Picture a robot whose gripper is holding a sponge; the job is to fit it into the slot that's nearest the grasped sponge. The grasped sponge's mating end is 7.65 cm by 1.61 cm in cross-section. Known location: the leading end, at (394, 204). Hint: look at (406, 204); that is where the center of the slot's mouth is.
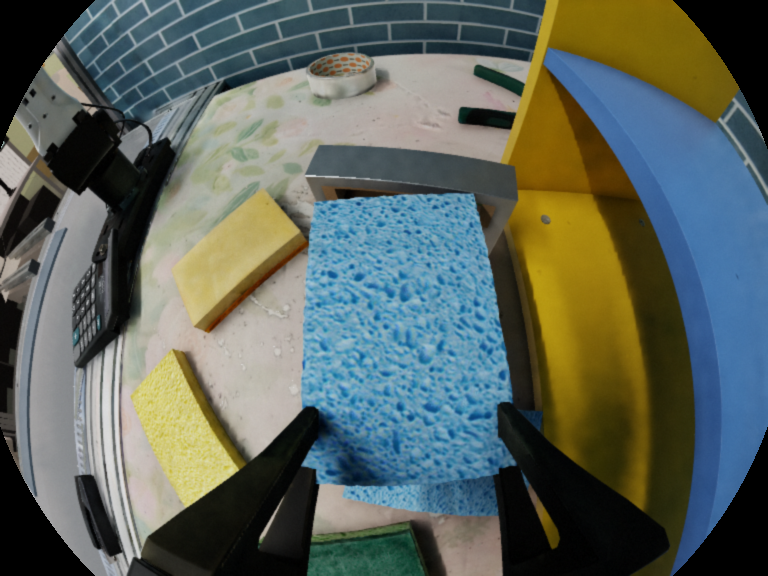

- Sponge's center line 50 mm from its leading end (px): (401, 301)
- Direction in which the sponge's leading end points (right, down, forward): [-0.04, -0.92, 0.39]
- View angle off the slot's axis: 53°
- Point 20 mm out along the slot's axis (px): (400, 236)
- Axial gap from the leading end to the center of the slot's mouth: 9 mm
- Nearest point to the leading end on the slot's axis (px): (404, 217)
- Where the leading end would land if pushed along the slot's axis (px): (397, 191)
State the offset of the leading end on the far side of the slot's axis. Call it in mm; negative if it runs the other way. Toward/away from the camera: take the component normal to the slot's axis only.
-9
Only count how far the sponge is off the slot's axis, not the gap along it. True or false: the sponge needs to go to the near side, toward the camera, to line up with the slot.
False
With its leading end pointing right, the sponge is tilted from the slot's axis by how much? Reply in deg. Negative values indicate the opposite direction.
-13
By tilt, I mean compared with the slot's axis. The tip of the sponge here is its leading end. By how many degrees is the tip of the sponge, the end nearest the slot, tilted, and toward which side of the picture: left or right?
13° to the left
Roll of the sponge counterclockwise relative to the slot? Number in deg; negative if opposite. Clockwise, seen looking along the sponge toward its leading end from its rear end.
0
